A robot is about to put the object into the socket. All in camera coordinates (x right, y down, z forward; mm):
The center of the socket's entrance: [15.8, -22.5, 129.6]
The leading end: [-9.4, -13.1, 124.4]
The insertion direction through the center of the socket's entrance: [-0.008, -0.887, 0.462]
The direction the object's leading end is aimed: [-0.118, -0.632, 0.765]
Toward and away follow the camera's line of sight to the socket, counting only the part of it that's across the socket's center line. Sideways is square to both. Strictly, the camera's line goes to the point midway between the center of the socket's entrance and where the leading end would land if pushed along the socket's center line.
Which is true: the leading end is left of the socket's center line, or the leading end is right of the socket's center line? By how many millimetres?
25 mm left
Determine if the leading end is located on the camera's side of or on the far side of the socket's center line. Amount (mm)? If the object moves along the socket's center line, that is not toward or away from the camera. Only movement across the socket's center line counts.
1 mm to the camera's side
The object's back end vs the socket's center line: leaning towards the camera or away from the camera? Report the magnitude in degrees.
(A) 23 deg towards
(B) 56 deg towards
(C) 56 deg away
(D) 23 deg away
A
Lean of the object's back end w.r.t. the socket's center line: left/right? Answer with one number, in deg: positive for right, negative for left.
7
